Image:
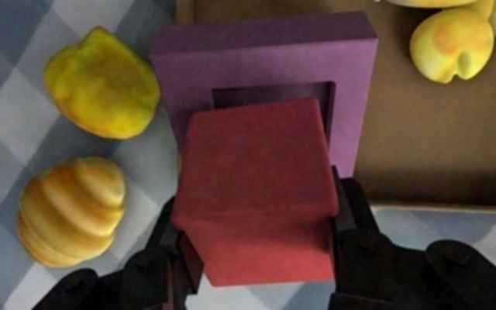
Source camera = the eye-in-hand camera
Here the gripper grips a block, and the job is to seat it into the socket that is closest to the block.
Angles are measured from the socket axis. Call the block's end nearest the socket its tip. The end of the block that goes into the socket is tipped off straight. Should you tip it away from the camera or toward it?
away

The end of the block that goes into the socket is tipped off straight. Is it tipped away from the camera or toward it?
toward

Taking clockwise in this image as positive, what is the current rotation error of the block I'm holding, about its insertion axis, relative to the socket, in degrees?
-5°

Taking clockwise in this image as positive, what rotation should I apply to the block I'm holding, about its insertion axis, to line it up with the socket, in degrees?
+5°

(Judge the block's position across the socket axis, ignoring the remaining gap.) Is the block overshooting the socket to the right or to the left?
left

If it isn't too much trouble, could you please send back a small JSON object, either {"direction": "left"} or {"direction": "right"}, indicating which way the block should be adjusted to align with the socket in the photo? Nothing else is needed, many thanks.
{"direction": "right"}

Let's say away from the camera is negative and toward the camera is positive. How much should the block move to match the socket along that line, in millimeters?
+2 mm

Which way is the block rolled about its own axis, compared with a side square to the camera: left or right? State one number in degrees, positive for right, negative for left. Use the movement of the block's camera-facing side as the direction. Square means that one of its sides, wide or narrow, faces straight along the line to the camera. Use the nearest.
-7

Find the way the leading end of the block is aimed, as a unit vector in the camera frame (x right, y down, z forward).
[0.01, -0.73, 0.68]

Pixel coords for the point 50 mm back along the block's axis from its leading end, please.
(263, 253)

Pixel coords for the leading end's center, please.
(261, 147)

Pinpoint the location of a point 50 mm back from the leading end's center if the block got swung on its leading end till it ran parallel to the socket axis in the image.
(263, 250)

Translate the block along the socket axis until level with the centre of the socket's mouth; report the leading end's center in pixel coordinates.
(260, 138)

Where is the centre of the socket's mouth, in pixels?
(272, 134)

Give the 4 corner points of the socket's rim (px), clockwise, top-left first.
(206, 89), (336, 80), (326, 170), (223, 175)

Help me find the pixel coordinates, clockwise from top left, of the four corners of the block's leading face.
(189, 111), (316, 93), (320, 177), (219, 188)

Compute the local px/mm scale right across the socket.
2.3

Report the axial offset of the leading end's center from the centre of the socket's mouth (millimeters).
6 mm
